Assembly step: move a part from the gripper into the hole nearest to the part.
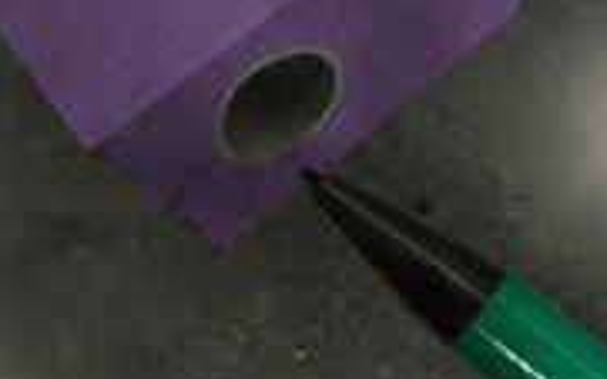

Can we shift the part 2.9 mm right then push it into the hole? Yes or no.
No. Tilt the part's rear end 10 degrees left and 17 degrees towards the camera, pivoting on its leading end. Then make that move, and push it straight in.
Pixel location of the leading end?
[302, 170]
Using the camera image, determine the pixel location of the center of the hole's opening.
[280, 106]
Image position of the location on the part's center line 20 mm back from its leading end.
[446, 284]
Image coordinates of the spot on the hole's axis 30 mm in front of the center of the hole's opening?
[452, 296]
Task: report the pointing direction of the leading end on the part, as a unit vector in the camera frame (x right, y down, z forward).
[-0.79, -0.61, 0.04]
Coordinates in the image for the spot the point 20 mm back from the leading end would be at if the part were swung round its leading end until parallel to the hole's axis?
[418, 302]
